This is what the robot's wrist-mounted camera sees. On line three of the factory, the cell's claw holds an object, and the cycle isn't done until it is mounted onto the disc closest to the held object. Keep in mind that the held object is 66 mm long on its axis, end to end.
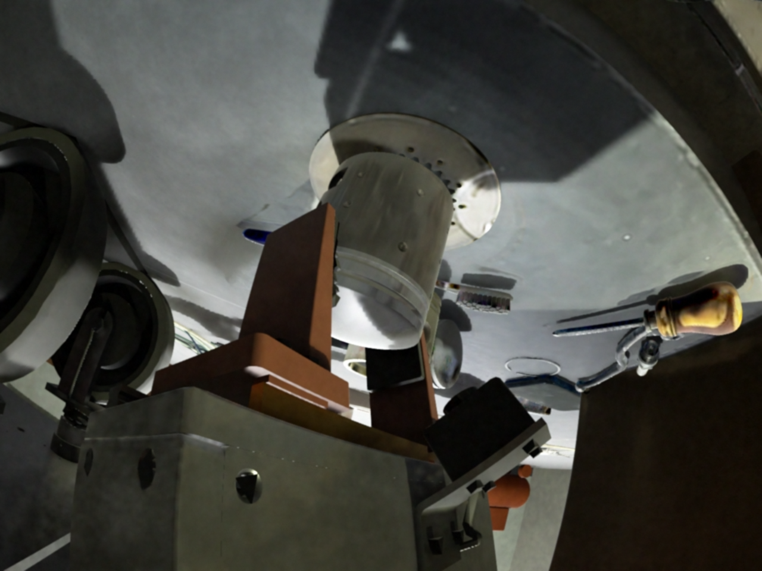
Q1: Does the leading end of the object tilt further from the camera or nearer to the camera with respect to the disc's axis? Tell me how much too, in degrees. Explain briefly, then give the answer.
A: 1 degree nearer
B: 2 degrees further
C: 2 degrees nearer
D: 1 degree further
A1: Leading end at x=391, y=199
50 mm back along its center line: x=354, y=295
If it were straight, that would be at x=361, y=296
The difference has a component of 1.5 px further from the camera
At about 1.07 px/mm, that's 1.5 / 1.07 = 1.4 mm
Its tail end leans asin(1.4 / 50) = 2° that way, so its leading end points nearer to the camera
So: C
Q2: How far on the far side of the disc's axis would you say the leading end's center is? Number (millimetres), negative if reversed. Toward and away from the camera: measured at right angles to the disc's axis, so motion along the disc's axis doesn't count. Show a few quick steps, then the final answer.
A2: Leading end at x=391, y=199, disc at x=401, y=195
Gap along the axis ≈ 12.2 mm
Pushed straight on, it lands at x=397, y=181
Its miss has a component of 12.5 px nearer to the camera
Scale that way ≈ 1.38 px/mm
Offset = 12.5 / 1.38 = 9.1 mm
So: -9.1
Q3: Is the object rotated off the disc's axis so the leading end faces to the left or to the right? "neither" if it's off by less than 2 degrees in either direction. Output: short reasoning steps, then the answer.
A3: Leading end at x=391, y=199
50 mm back along its center line: x=354, y=295
If it were straight, that would be at x=361, y=296
The difference has a component of 7.2 px to the left
At about 2.62 px/mm, that's 7.2 / 2.62 = 2.7 mm
Its tail end leans asin(2.7 / 50) = 3° that way, so its leading end points to the right
So: Right
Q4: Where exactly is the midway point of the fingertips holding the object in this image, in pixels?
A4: x=353, y=278
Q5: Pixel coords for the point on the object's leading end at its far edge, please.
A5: x=382, y=233
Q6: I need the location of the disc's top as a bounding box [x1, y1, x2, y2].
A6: [309, 113, 500, 252]
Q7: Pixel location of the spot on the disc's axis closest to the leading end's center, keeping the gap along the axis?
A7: x=396, y=214
